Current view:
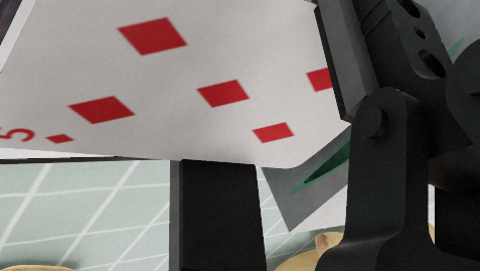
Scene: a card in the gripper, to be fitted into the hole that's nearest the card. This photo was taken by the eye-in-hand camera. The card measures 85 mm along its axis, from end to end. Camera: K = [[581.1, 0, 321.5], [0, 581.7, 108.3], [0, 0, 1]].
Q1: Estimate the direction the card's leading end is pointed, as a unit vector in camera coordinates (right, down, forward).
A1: [0.71, 0.13, 0.69]

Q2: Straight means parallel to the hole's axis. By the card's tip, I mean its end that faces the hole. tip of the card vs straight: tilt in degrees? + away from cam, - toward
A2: -4°

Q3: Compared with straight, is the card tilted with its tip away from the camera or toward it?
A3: It's tilted with its tip toward the camera.

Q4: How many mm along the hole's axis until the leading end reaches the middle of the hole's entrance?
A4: 5.7 mm

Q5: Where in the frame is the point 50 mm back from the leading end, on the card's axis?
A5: (193, 85)

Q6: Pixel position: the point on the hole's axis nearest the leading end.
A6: (357, 131)

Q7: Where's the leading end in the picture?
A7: (356, 115)

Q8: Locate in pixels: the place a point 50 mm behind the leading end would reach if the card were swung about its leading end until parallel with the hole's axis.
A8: (200, 106)

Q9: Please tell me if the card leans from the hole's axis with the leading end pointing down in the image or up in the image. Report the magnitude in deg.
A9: down, 5°

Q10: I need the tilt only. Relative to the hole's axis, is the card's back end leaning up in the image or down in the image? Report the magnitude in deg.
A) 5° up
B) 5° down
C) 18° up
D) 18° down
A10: A

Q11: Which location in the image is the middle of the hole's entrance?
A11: (370, 132)

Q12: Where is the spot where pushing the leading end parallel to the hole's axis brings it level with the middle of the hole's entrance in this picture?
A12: (369, 115)

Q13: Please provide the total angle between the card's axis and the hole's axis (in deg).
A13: 6°
